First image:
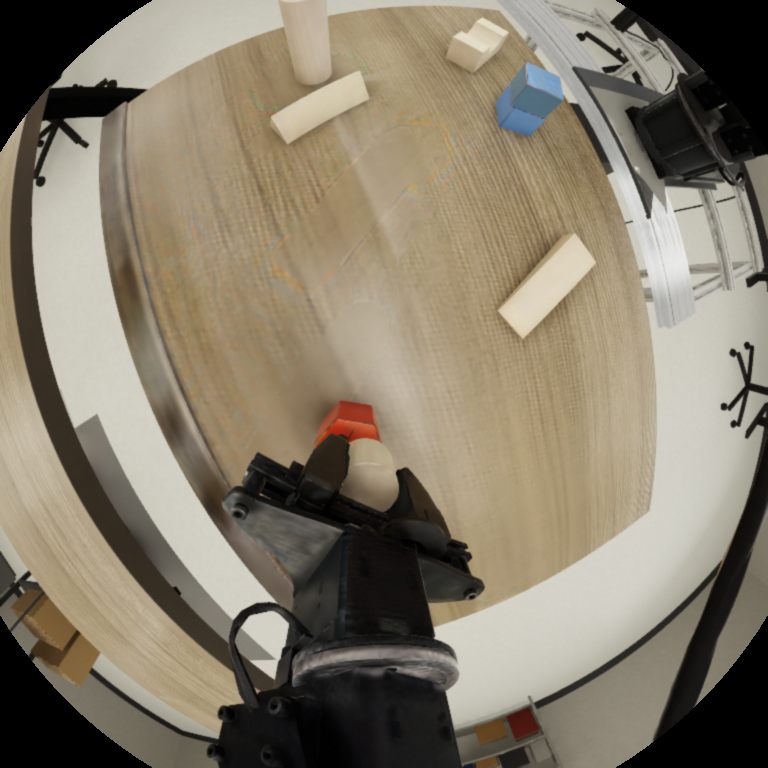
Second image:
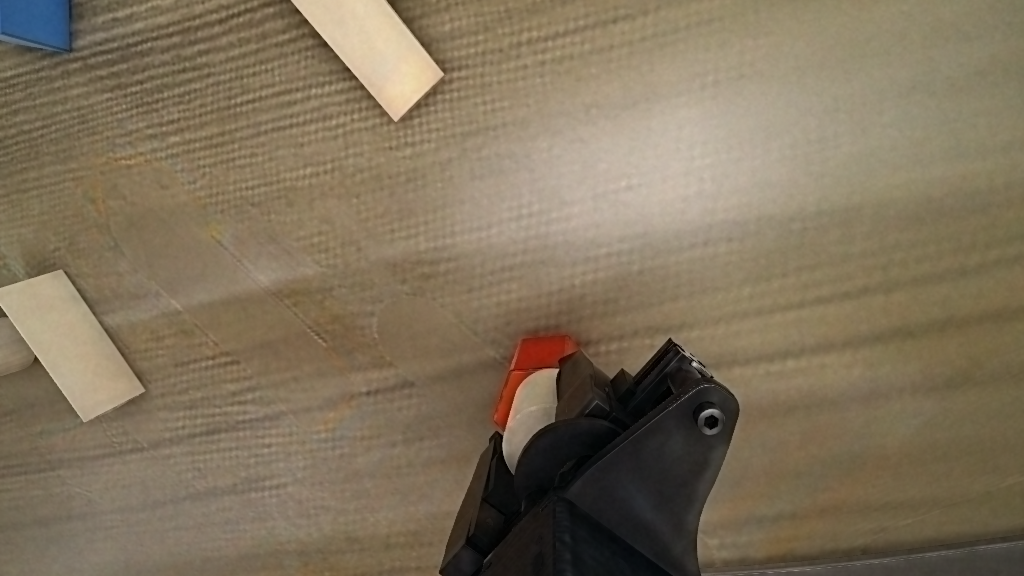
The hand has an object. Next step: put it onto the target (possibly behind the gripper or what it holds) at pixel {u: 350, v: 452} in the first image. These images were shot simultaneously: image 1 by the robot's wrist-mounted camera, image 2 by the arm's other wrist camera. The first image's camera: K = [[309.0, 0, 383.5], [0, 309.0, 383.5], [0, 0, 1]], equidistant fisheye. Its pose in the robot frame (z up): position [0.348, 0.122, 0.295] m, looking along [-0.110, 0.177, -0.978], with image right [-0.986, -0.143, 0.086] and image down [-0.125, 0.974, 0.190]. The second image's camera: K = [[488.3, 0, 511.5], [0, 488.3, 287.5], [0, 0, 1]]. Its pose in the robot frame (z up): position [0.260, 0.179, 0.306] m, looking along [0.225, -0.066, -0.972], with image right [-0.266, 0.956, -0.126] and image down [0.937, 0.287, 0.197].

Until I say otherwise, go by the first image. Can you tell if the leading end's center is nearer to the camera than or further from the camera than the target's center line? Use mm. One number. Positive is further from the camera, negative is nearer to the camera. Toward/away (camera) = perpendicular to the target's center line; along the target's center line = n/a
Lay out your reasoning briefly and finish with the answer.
The first image: leading end at [364, 462], target at [350, 452]
The second image: leading end at [554, 406], target at [546, 413]
Let g be the gap along the axis, d the offset away from the first image's camera, and s the offset to the right in the first image
s ≈ 8.2 mm
In the first image it looks 5.5 mm out along the axis: 0.4 g + 0.91 d - 0.05 s = 5.5
In the second image it looks 2.3 mm across the axis (right is positive): 1.0 d + 0.04 s = 2.3
Solving: g = 10.3 mm, d = 2.0 mm
Answer: 2.0
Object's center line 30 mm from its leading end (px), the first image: [366, 491]
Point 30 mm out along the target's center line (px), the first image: [349, 476]
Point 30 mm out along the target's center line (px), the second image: [541, 455]
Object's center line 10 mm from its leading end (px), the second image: [553, 419]
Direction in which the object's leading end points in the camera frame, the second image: [0.12, -0.20, 0.97]
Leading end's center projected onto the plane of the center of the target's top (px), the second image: [555, 395]
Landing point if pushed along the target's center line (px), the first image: [364, 455]
